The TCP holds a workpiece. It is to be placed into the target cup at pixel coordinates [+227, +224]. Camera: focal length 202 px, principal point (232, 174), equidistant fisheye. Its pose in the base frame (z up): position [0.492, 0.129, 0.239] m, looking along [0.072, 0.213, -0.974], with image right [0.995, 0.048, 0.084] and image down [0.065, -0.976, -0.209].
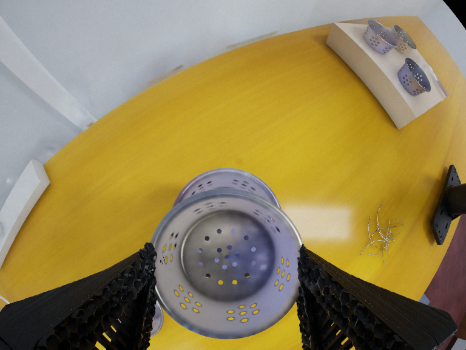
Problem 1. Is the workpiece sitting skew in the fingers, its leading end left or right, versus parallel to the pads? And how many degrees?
0°
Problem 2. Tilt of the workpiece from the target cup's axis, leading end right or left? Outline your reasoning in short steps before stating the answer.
Leading end at (227, 257)
30 mm back along its center line: (226, 267)
If it were straight, that would be at (230, 269)
The difference has a component of 4.1 px left
At about 2.13 px/mm, that's 4.1 / 2.13 = 1.9 mm
Its rear end leans asin(1.9 / 30) = 4° that way, so its leading end points right
Final answer: Right
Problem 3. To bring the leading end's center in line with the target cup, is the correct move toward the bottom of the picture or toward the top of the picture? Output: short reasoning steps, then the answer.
Leading end at (227, 257), target cup at (227, 224)
Gap along the axis ≈ 3.7 mm
Pushed straight in, it lands at (226, 256)
Its miss has a component of 31.7 px toward the bottom of the picture
Scale that way ≈ 1.55 px/mm
Offset = 31.7 / 1.55 = 20.5 mm
Final answer: Up
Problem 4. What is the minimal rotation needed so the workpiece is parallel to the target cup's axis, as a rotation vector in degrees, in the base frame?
[1, 4, 0]
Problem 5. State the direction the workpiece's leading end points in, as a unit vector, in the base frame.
[0.07, -0.02, -1.00]
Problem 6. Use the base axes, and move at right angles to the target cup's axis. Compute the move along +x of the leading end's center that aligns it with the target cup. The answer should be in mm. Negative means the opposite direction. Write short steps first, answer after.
Move right ≈ 0.7 mm, along [1.00, 0.05, 0.00]
Move toward the bottom of the picture ≈ -20.5 mm, along [0.05, -1.00, 0.00]
x: 0.7 × 1.0 + -20.5 × 0.05 = -0.3 mm
Final answer: -0.3
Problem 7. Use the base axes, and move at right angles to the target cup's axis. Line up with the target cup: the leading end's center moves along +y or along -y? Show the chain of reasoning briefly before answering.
Move right ≈ 0.7 mm, along [1.00, 0.05, 0.00]
Move toward the bottom of the picture ≈ -20.5 mm, along [0.05, -1.00, 0.00]
y: 0.7 × 0.05 + -20.5 × -1.0 = 20.5 mm
Final answer: +y
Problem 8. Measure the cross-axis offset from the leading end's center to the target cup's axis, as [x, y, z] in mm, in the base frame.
[-0.3, 20.5, 0.0]
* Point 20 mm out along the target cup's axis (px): (230, 225)
